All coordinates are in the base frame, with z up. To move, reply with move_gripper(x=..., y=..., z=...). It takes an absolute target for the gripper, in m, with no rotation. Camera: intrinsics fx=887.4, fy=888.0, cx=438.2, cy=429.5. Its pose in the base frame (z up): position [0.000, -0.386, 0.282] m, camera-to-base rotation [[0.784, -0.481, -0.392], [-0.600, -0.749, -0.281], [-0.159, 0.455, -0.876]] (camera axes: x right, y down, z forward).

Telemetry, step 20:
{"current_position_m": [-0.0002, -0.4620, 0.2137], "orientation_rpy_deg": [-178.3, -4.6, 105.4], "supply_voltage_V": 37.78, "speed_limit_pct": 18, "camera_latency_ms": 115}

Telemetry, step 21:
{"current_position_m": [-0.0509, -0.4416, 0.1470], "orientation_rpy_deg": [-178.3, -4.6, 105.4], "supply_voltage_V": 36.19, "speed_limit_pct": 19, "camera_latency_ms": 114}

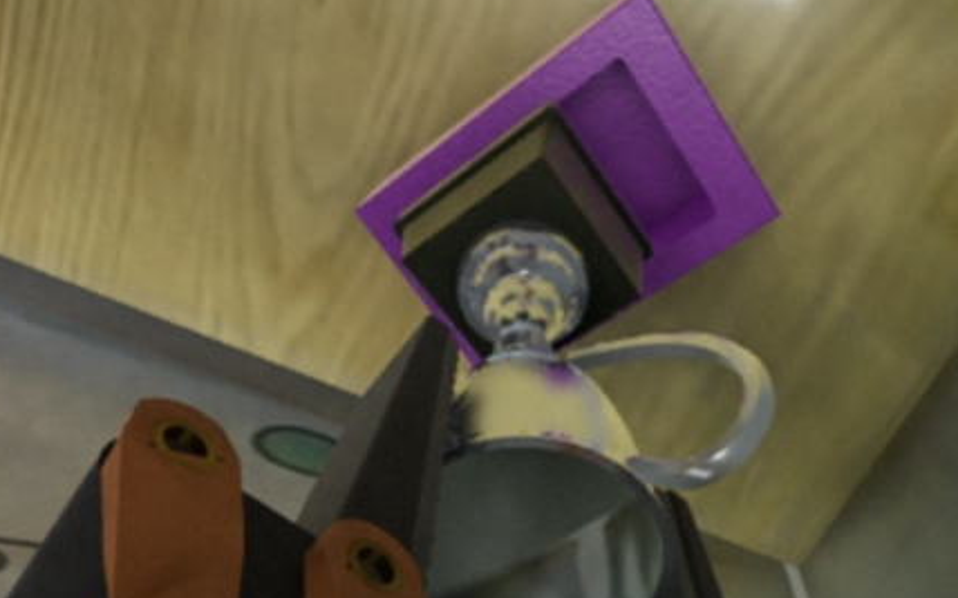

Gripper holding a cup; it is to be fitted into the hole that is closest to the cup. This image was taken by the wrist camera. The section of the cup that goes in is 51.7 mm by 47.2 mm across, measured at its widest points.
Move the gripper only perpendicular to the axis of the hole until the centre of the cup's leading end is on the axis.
move_gripper(x=-0.0362, y=-0.4484, z=0.1470)
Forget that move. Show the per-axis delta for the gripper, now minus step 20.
[-0.0507, 0.0204, -0.0667]
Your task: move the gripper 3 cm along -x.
move_gripper(x=-0.0809, y=-0.4416, z=0.1470)
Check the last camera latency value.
114 ms
